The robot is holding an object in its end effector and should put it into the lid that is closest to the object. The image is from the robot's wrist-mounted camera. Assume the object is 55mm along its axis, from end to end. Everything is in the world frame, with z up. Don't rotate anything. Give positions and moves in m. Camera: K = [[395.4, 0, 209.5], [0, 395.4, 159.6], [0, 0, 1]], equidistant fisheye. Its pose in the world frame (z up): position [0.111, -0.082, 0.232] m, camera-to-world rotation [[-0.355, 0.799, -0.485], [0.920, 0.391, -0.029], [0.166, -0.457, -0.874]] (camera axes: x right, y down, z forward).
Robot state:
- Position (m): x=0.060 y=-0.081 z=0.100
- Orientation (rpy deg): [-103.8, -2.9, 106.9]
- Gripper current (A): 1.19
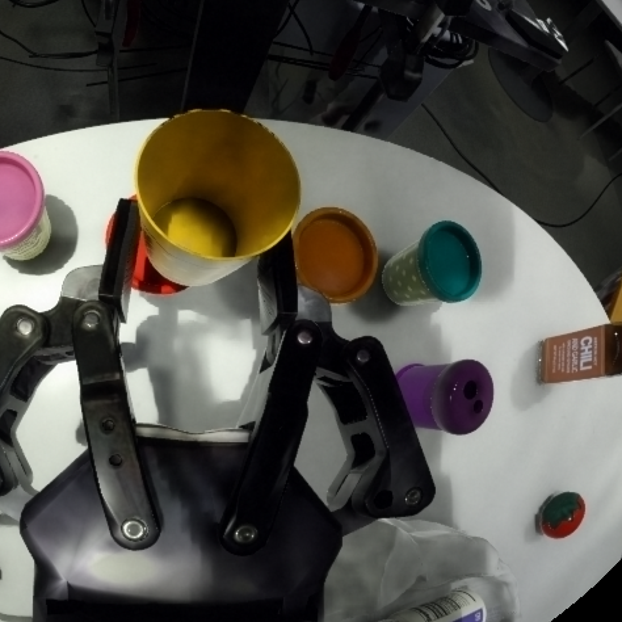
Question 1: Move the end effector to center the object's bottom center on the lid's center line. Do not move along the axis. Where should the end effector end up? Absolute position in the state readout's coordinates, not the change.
x=0.057 y=-0.094 z=0.100
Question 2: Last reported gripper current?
1.19 A
